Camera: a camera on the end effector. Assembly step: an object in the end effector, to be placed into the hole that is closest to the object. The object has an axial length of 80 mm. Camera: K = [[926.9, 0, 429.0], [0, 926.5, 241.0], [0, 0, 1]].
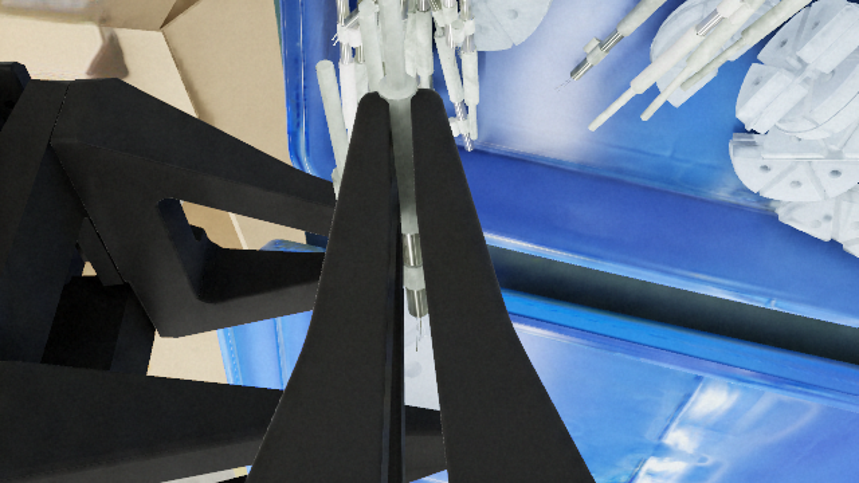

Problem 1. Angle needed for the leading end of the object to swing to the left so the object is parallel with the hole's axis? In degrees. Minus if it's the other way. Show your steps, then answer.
Leading end at (418, 346)
50 mm back along its center line: (397, 140)
If it were straight, that would be at (388, 136)
The difference has a component of 8.7 px to the right
At about 8.04 px/mm, that's 8.7 / 8.04 = 1.1 mm
Its rear end leans asin(1.1 / 50) = 1° that way, so its leading end points to the left
Answer: -1

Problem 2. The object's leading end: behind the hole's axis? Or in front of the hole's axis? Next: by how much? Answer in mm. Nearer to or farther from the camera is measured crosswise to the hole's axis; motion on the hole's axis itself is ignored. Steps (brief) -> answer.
Leading end at (418, 346), hole at (412, 370)
Gap along the axis ≈ 12.4 mm
Pushed straight in, it lands at (423, 382)
Its miss has a component of 13.9 px toward the viewer
Scale that way ≈ 4.9 px/mm
Offset = 13.9 / 4.9 = 2.8 mm
Answer: 2.8 mm in front

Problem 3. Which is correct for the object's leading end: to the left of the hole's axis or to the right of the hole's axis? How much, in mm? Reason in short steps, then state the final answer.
Leading end at (418, 346), hole at (412, 370)
Gap along the axis ≈ 12.4 mm
Pushed straight in, it lands at (423, 382)
Its miss has a component of 9.7 px to the right
Scale that way ≈ 5.6 px/mm
Offset = 9.7 / 5.6 = 1.7 mm
Answer: 1.7 mm right

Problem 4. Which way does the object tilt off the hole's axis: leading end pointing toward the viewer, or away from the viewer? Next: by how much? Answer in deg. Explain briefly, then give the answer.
If it were straight, the object would be seen about 32° from end-on
It's seen about 31° from end-on
Its rear end leans 32 - 31 = 1° toward the viewer, so its leading end points away from the viewer
Answer: 1° away
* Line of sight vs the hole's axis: 30°
